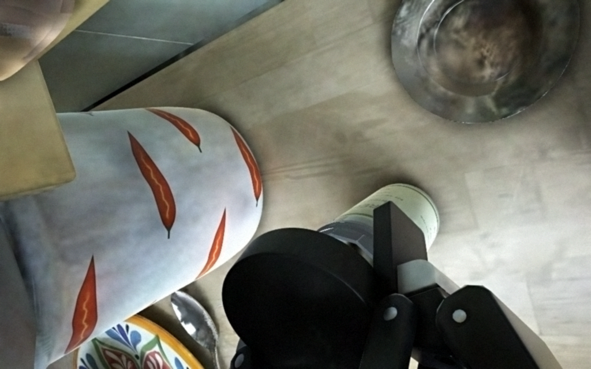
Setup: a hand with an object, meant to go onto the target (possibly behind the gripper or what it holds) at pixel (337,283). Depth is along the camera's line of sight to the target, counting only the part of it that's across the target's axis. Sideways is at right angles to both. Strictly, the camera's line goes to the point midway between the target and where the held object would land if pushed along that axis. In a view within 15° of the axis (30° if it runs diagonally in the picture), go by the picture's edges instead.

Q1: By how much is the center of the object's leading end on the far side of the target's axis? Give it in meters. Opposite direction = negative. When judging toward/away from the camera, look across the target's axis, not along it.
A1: -0.0156
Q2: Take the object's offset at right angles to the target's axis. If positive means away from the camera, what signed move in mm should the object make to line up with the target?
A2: +15.6 mm
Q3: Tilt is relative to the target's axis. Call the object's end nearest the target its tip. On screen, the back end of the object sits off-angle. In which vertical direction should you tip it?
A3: Up
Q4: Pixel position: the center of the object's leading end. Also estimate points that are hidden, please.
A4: (310, 292)
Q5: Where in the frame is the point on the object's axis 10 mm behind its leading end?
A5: (299, 314)
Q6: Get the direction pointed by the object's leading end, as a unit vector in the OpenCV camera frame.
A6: [0.36, -0.45, 0.82]
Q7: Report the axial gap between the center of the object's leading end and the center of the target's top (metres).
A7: 0.0364
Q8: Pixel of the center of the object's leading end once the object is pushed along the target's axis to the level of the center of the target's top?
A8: (351, 252)
